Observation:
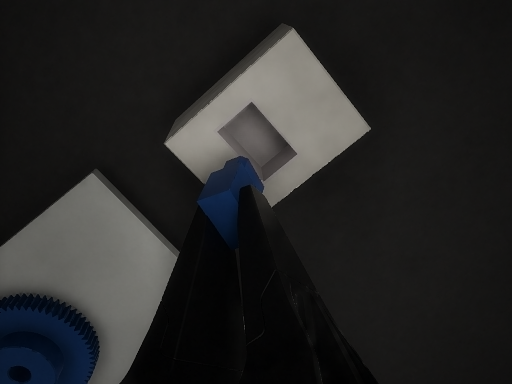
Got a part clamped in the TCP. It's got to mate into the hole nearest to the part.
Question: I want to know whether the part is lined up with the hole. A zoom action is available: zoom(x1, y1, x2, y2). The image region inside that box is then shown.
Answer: zoom(110, 50, 340, 280)
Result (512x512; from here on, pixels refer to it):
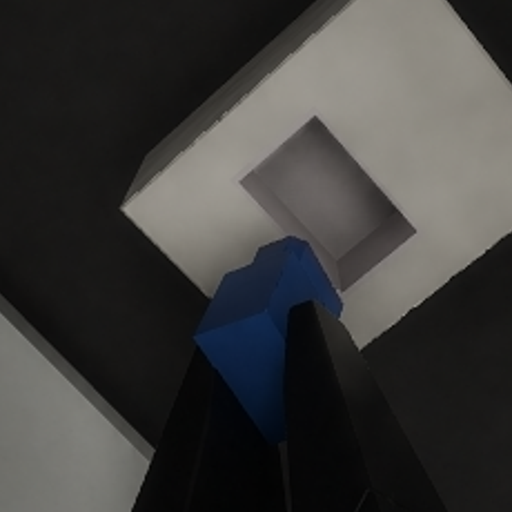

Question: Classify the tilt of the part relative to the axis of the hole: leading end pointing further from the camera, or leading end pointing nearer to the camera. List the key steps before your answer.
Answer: Leading end at (305, 281)
20 mm back along its center line: (277, 354)
If it were straight, that would be at (308, 331)
The difference has a component of 21.9 px further from the camera
At about 6.26 px/mm, that's 21.9 / 6.26 = 3.5 mm
Its back end leans asin(3.5 / 20) = 10° that way, so its leading end points nearer to the camera
=> Nearer

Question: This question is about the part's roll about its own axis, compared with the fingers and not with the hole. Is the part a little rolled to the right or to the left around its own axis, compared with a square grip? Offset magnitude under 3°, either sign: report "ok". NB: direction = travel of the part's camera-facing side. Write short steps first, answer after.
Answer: Across its leading end, its midline runs from (280, 239) to (328, 321)
Square in the fingers, that would run from (279, 239) to (329, 320)
So it's rolled about 1° to the right
=> ok

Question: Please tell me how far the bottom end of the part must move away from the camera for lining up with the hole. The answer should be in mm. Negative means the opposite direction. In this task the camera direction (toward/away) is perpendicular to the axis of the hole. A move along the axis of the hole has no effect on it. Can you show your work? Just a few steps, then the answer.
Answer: Leading end at (305, 281), hole at (329, 207)
Gap along the axis ≈ 4.1 mm
Pushed straight in, it lands at (304, 272)
Its miss has a component of 61.5 px further from the camera
Scale that way ≈ 5.76 px/mm
Offset = 61.5 / 5.76 = 10.7 mm
=> -10.7

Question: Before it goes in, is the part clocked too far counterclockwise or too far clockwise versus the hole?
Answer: clockwise

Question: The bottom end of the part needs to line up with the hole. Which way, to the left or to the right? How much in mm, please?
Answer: Right, 5.2 mm

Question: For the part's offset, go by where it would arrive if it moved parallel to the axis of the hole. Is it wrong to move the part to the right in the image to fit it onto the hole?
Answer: No

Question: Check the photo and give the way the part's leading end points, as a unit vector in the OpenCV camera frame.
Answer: [0.18, -0.56, 0.81]
